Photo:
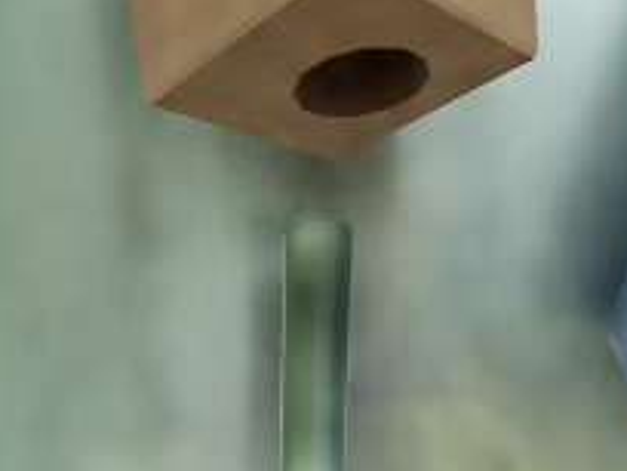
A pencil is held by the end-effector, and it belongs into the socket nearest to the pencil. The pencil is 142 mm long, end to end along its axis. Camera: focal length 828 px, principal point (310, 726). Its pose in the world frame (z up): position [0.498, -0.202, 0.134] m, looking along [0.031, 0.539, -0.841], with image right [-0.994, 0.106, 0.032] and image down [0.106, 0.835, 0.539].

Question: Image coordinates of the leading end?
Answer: (319, 223)

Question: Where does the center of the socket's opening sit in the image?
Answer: (361, 85)

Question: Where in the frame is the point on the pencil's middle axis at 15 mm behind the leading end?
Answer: (315, 359)

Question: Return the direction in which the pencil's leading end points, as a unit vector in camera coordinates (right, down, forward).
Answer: [0.03, -0.97, -0.23]

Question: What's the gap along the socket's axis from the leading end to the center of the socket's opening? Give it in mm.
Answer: 5.6 mm

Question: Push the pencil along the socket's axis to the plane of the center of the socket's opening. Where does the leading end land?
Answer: (314, 170)

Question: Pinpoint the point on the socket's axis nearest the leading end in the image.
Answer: (366, 151)

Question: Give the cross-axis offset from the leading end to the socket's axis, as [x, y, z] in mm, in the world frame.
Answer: [-4.5, -6.0, 18.2]

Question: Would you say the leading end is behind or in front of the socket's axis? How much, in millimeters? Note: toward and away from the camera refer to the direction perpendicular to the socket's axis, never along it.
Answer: 18.8 mm behind

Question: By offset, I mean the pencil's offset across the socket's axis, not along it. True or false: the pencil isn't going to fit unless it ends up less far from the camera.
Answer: True

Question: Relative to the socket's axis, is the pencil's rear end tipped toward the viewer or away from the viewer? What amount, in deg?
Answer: 1.8° toward

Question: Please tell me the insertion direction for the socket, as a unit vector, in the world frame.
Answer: [0.00, -0.95, -0.31]

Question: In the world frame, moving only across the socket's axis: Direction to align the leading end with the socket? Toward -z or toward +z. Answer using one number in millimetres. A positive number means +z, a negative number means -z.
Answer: +18.2

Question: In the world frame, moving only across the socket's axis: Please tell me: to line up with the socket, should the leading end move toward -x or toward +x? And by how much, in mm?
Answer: 4.5 mm -x

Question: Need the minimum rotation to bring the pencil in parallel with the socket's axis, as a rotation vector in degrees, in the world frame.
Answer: [-1, -3, 8]

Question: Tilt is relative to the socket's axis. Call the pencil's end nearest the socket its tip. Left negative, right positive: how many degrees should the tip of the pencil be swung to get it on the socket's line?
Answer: -8.0°

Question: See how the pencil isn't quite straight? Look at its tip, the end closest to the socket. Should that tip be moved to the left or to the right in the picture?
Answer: Left
